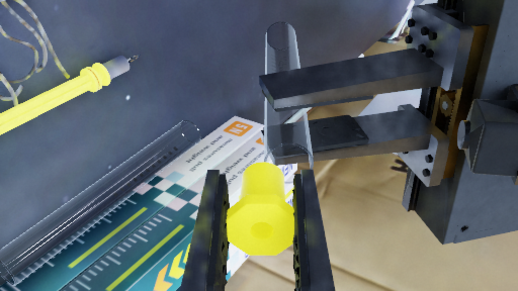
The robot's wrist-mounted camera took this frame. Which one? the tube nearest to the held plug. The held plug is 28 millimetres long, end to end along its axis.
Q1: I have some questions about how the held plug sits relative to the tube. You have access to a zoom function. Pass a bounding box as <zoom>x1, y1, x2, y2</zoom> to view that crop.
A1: <zoom>170, 100, 320, 250</zoom>
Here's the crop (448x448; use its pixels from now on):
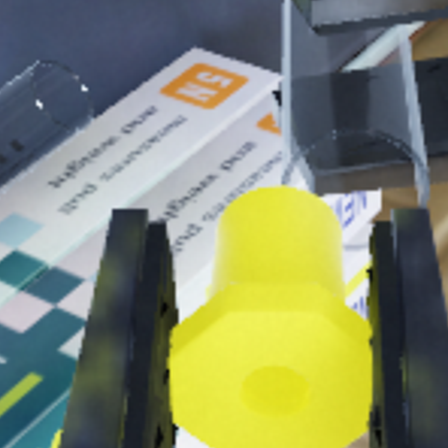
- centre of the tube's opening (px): [355, 192]
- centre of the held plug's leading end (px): [279, 235]
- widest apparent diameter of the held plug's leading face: 126 px
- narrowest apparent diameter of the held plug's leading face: 100 px
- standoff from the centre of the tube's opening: 3.3 mm
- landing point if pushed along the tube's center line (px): [279, 219]
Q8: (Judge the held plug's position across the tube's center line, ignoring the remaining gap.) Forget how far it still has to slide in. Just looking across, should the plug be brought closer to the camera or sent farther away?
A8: closer
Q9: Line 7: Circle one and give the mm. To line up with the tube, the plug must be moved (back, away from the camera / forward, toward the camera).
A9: Forward, toward the camera, 4.1 mm
